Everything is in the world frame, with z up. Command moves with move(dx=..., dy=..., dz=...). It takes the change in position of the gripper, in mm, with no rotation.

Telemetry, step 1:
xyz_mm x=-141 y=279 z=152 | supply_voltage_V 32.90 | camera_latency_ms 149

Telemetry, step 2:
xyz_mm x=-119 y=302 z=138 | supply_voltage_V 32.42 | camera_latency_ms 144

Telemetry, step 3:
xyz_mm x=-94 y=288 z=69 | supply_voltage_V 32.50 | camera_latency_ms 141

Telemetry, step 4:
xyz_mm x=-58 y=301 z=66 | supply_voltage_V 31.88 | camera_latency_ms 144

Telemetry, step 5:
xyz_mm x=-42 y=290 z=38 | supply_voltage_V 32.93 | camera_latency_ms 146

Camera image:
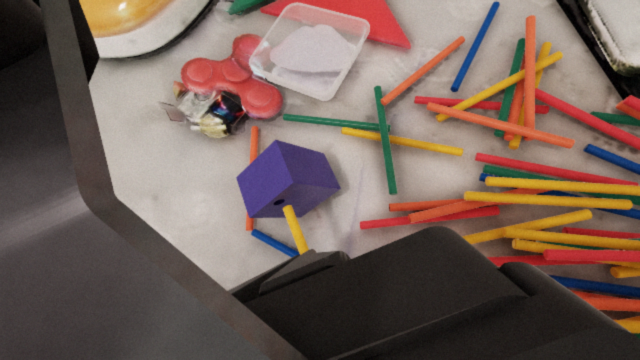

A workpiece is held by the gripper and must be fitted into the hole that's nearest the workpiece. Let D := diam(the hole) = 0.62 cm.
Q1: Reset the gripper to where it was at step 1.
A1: move(dx=-99, dy=-11, dz=114)
